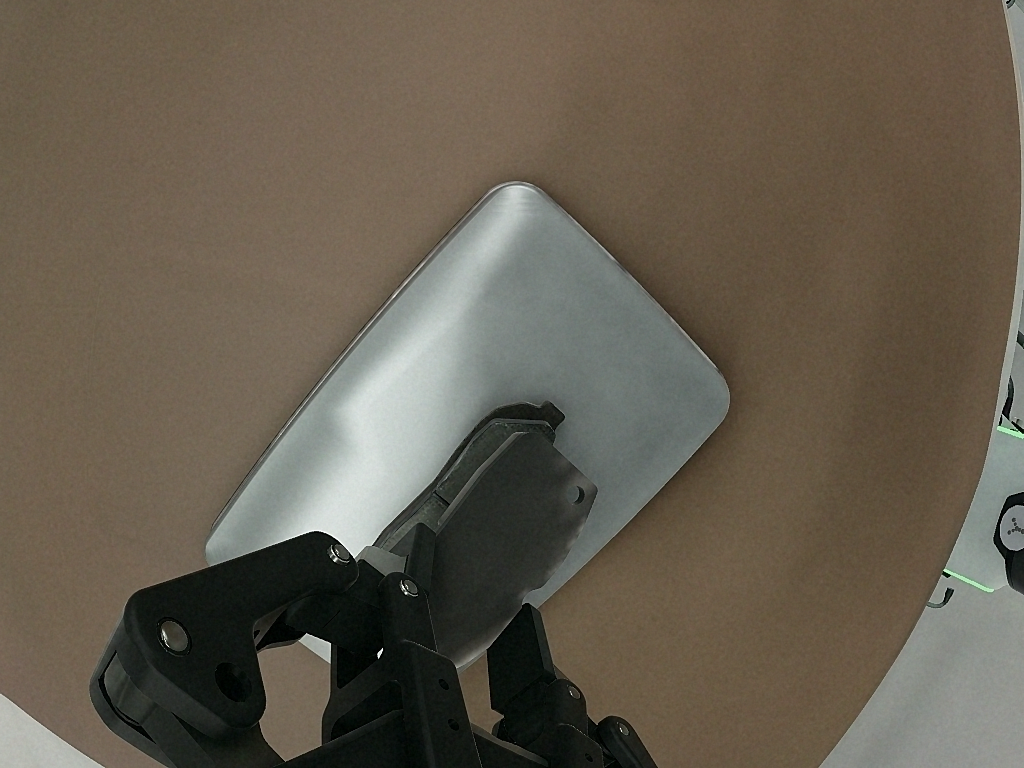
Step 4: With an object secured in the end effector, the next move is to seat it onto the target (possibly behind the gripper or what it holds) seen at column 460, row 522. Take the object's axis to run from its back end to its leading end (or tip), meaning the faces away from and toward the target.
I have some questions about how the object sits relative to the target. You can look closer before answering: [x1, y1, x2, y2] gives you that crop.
[250, 230, 680, 660]
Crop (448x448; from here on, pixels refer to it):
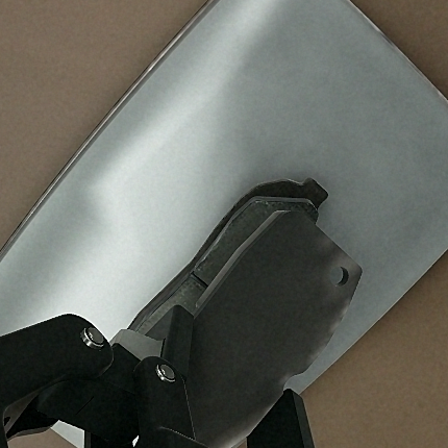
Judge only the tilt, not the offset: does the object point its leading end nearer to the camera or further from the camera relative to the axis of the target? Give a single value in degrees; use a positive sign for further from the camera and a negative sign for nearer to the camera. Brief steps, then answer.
Leading end at (218, 324)
10 mm back along its center line: (224, 331)
If it were straight, that would be at (217, 338)
The difference has a component of 6.7 px nearer to the camera
At about 2.78 px/mm, that's 6.7 / 2.78 = 2.4 mm
Its back end leans asin(2.4 / 10) = 14° that way, so its leading end points further from the camera
=> 14
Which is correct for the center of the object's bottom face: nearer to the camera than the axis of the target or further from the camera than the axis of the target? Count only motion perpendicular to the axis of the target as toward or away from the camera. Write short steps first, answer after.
Leading end at (218, 324), target at (219, 304)
Gap along the axis ≈ 25.9 mm
Pushed straight on, it lands at (220, 293)
Its miss has a component of 11.3 px nearer to the camera
Scale that way ≈ 2.39 px/mm
Offset = 11.3 / 2.39 = 4.7 mm
=> nearer
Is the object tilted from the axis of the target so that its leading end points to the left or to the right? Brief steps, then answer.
Leading end at (218, 324)
10 mm back along its center line: (224, 331)
If it were straight, that would be at (217, 338)
The difference has a component of 6.4 px to the right
At about 3.21 px/mm, that's 6.4 / 3.21 = 2.0 mm
Its back end leans asin(2.0 / 10) = 12° that way, so its leading end points to the left
=> left
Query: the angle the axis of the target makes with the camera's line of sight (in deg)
25
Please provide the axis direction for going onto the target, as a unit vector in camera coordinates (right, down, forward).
[-0.07, -0.15, 0.99]
